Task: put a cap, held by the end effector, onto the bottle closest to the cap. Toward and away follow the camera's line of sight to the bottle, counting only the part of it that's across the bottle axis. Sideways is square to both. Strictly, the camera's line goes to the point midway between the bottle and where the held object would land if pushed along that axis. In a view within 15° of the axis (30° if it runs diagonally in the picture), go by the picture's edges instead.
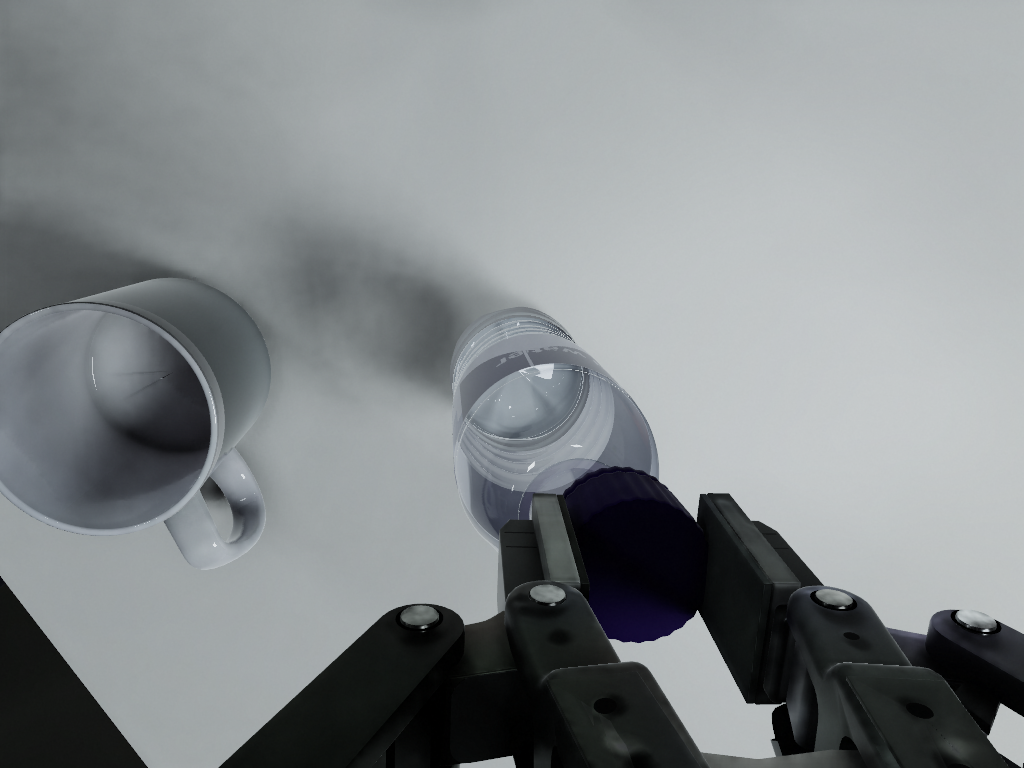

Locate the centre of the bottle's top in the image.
(577, 516)
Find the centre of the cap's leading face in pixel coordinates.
(615, 530)
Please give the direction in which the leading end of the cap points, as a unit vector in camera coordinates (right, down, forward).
[-0.06, -0.15, 0.99]
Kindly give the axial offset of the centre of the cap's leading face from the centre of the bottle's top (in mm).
30.5
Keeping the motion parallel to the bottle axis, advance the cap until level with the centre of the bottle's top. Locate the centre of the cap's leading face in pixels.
(590, 484)
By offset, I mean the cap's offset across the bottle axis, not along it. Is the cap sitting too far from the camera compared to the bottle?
No
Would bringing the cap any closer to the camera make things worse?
Yes
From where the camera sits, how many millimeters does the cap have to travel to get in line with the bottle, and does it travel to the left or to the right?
6.6 mm, to the left
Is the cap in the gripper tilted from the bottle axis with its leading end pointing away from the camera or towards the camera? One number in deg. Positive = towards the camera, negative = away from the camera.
-4
